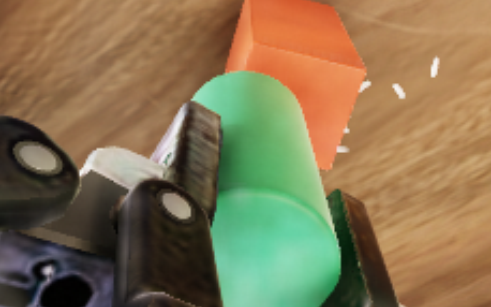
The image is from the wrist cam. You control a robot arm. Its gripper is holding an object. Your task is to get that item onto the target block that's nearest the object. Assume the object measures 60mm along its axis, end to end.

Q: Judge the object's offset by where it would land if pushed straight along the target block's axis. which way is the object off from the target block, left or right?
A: left
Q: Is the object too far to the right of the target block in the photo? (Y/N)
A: N
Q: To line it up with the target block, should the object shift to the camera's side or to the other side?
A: the camera's side
